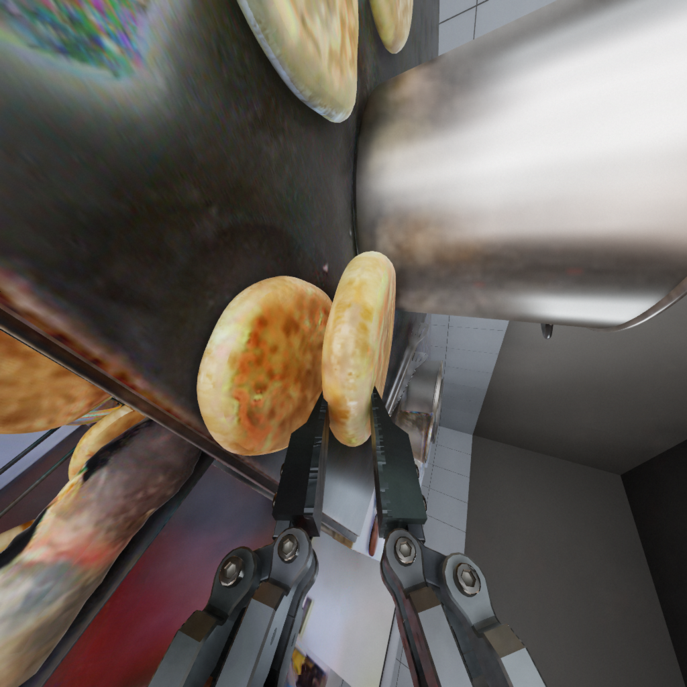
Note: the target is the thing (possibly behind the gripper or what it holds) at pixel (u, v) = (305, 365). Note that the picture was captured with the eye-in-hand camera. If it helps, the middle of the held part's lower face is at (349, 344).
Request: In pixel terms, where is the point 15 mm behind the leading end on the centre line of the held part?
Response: (371, 347)
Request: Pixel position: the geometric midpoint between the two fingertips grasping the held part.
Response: (349, 384)
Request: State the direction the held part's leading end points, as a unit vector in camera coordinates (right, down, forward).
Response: [-0.96, -0.12, 0.27]
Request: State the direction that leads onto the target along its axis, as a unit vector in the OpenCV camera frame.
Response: [-0.88, -0.13, 0.46]
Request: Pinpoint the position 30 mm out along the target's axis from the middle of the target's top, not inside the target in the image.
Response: (344, 373)
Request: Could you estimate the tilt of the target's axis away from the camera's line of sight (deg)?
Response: 54
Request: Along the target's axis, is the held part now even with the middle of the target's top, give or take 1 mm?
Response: No
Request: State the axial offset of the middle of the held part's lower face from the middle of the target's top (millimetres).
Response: 24.5
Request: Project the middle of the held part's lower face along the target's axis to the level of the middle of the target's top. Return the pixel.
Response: (319, 340)
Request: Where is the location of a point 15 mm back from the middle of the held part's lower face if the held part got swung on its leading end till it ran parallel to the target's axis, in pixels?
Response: (370, 347)
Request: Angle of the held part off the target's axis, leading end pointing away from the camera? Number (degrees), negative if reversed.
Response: -11
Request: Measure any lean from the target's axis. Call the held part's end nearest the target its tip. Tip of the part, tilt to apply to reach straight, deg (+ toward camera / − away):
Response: -11°
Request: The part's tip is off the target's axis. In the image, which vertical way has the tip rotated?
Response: Down
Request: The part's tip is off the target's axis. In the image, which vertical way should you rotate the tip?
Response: Up
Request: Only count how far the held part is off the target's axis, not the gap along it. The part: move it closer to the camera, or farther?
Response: Closer
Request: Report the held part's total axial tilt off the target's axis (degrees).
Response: 12
